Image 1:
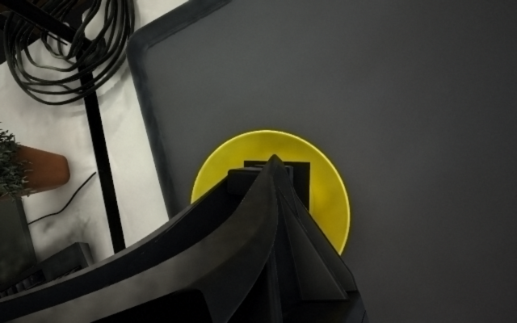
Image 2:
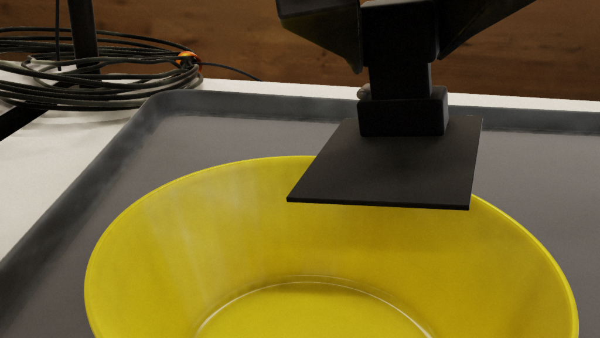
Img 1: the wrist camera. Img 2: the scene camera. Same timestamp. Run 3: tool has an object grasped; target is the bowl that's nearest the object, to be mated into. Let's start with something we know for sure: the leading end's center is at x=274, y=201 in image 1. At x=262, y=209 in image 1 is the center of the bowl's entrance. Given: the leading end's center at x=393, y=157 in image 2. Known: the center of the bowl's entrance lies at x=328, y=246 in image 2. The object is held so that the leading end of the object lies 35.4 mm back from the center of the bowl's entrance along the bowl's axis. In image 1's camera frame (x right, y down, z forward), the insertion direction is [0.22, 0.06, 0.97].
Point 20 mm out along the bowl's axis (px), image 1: x=257, y=214
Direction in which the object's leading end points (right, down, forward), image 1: [0.41, -0.04, 0.91]
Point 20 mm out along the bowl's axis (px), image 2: x=332, y=201
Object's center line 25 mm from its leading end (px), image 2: x=387, y=94
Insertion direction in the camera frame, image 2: [-0.05, 0.91, 0.42]
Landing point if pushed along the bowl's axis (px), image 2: x=382, y=236
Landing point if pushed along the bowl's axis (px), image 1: x=278, y=195

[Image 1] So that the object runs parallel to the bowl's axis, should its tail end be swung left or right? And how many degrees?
12° right

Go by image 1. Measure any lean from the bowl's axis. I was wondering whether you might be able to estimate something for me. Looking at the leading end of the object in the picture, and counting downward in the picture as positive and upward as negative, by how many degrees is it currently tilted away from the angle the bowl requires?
-5°

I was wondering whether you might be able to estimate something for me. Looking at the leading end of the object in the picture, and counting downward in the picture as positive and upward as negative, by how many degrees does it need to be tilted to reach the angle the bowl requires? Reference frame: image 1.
+5°

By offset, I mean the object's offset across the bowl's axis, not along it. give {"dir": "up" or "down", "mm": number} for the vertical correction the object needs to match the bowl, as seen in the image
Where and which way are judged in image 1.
{"dir": "down", "mm": 15.7}

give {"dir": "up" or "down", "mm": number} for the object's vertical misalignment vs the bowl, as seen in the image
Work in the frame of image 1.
{"dir": "up", "mm": 15.7}

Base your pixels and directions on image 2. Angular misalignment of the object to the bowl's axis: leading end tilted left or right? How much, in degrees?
12° right

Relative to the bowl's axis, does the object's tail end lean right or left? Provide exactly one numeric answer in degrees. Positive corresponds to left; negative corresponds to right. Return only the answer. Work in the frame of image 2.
+12
